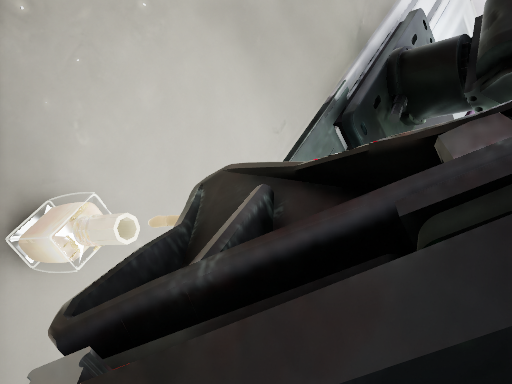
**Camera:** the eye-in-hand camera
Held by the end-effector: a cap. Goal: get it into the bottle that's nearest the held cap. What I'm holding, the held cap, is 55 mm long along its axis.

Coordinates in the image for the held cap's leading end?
(150, 222)
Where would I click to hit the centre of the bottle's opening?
(127, 228)
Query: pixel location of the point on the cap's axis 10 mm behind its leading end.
(169, 220)
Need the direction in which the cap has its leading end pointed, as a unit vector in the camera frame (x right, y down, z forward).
[-0.73, 0.08, 0.68]
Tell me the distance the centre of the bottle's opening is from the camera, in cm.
19.2 cm
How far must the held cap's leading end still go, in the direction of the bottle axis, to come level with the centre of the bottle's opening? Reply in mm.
18 mm
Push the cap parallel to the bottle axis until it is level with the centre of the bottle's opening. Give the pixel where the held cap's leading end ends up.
(118, 224)
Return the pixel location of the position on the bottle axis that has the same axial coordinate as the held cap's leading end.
(159, 226)
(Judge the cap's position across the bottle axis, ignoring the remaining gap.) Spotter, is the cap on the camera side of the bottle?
Yes
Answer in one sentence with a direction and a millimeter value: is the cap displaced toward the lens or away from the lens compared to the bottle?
It is displaced 3 mm toward the lens.
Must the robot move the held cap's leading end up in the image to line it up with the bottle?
No
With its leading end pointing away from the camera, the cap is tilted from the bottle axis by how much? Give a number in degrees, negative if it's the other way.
1.8
